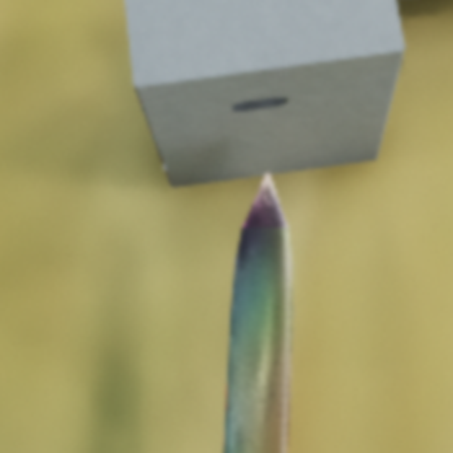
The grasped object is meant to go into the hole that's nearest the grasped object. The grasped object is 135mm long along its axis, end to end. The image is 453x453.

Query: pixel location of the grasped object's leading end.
(267, 172)
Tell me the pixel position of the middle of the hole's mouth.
(259, 104)
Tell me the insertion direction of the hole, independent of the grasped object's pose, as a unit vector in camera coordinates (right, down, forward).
[-0.13, -0.97, 0.21]
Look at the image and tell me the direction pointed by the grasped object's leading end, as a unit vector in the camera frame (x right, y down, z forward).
[0.04, -0.97, 0.22]
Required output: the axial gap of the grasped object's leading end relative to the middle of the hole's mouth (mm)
21.7 mm
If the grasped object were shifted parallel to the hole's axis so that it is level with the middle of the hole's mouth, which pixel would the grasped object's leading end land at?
(256, 96)
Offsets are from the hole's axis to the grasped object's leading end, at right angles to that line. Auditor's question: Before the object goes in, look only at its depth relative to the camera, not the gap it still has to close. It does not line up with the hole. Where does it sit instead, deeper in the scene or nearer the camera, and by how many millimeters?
Nearer the camera, 4.0 mm
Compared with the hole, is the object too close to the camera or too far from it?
Too close
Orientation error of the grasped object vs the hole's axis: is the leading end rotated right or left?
right
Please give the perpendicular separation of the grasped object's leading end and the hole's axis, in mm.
4.0 mm
